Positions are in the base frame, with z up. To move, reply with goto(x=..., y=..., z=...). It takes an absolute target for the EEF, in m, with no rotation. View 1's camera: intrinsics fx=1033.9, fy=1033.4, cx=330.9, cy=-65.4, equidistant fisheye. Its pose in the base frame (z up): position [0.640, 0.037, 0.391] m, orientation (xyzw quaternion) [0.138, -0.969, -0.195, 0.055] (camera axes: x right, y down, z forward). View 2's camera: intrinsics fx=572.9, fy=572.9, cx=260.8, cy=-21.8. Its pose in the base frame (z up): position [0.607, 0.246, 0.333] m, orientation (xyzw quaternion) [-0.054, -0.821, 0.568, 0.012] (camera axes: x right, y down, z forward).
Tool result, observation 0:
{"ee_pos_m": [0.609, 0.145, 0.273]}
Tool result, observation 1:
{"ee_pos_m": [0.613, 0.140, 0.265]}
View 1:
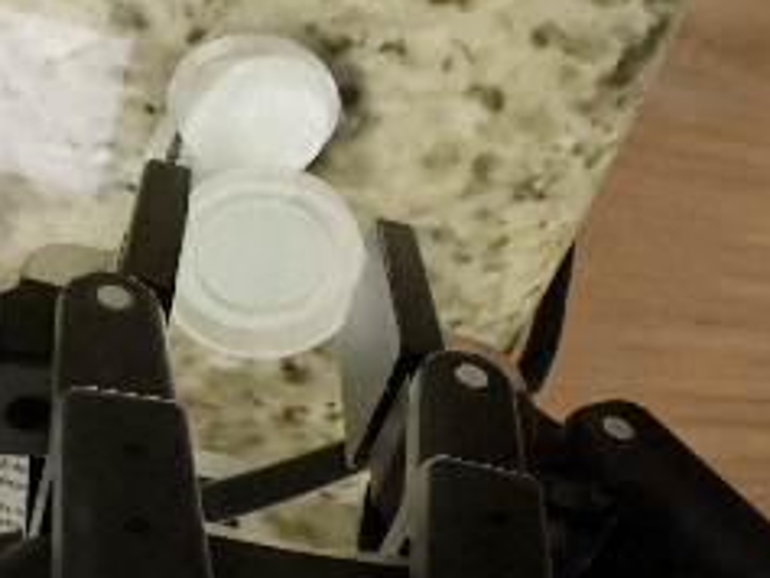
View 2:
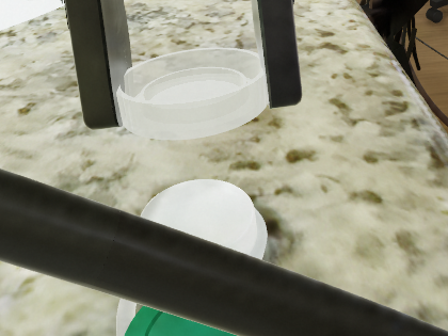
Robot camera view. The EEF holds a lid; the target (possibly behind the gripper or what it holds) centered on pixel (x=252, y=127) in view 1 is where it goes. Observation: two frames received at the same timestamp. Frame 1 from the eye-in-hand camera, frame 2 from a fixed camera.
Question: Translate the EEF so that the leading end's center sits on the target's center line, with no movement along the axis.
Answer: goto(x=0.615, y=0.138, z=0.265)

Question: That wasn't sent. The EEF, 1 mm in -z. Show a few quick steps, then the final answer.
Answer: Now at [0.613, 0.140, 0.265]
Move by [0.000, 0.000, -0.001]
x: 0.613 + 0.000 = 0.613
y: 0.140 + 0.000 = 0.140
z: 0.265 - 0.001 = 0.264
=> goto(x=0.613, y=0.140, z=0.264)

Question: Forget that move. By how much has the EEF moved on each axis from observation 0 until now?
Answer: [0.004, -0.005, -0.008]
